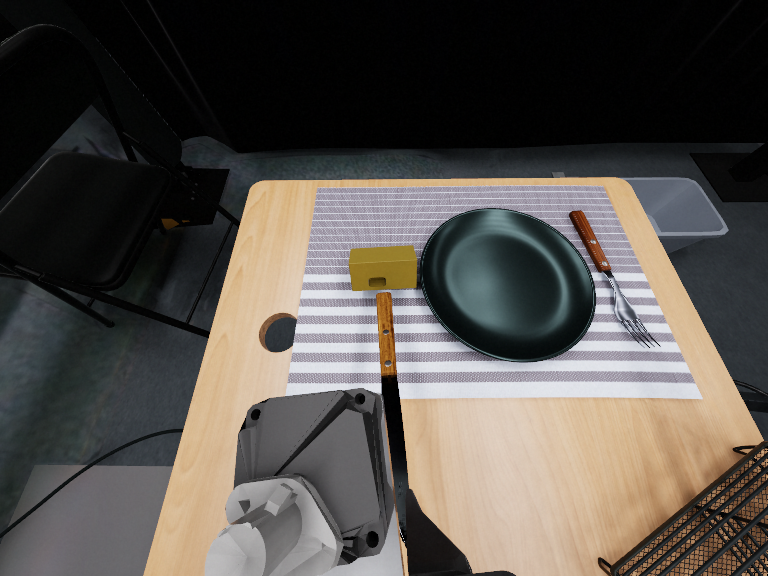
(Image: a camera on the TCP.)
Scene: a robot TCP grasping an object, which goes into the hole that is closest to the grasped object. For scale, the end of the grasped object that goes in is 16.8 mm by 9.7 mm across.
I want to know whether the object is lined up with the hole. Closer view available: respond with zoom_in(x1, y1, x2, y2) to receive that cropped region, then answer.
zoom_in(330, 240, 430, 340)
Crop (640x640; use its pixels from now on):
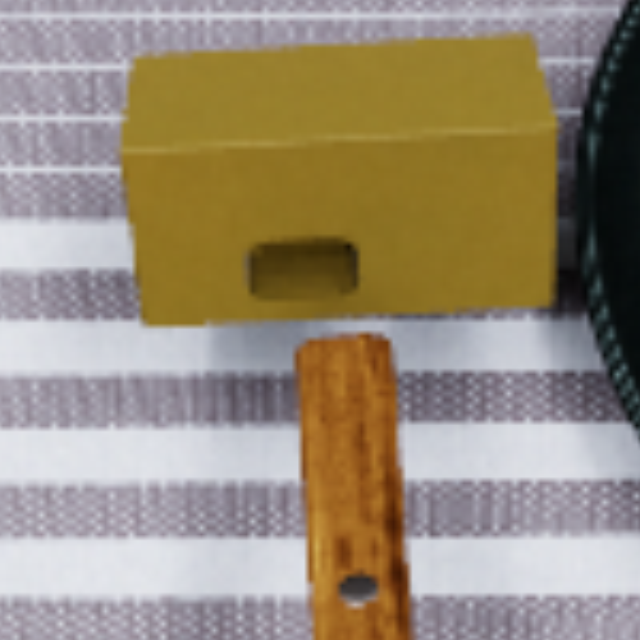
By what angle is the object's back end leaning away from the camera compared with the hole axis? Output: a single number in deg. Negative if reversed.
+7
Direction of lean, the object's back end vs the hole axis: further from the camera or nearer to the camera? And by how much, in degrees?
further, 7°
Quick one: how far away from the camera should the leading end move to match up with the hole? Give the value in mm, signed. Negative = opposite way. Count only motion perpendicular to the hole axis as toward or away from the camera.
-8.6
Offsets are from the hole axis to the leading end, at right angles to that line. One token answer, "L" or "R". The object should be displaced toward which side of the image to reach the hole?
L
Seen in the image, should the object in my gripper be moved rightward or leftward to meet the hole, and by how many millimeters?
Leftward, 6.5 mm
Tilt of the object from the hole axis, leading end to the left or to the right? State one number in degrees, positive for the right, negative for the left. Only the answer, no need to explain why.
-1
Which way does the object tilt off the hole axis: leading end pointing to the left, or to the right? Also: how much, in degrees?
left, 1°
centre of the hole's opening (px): [302, 270]
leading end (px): [343, 347]
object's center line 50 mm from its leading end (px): [359, 573]
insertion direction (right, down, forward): [-0.03, -0.57, 0.82]
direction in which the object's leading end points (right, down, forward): [-0.05, -0.66, 0.75]
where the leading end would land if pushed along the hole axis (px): [341, 309]
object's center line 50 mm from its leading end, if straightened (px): [354, 546]
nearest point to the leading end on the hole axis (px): [303, 307]
